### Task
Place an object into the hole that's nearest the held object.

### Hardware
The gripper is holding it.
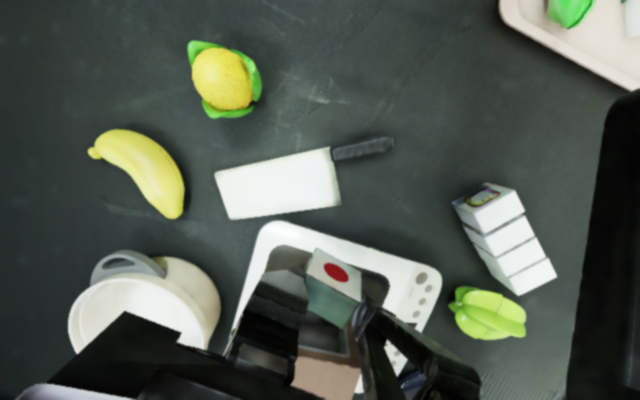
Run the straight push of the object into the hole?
No. Tilt the object's rear end 13° left, pivoting on its leading end. Twist it 9° counterclockwise, as seen from its rear end. Shift the object 4.4 mm right and 9.2 mm farther from the camera. Then slide it straight in.
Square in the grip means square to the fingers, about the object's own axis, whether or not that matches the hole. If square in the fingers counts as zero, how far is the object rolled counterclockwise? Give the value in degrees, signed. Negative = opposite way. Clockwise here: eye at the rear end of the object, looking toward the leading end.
-9
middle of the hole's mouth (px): (319, 327)
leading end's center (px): (321, 297)
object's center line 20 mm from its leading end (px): (335, 274)
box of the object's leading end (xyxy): [289, 270, 347, 331]
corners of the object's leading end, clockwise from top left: (303, 270), (347, 294), (344, 331), (289, 300)
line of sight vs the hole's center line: 50°
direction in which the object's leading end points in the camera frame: [-0.44, 0.86, 0.26]
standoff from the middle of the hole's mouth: 30.6 mm
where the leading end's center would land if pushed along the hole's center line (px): (311, 334)
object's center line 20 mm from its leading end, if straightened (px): (328, 271)
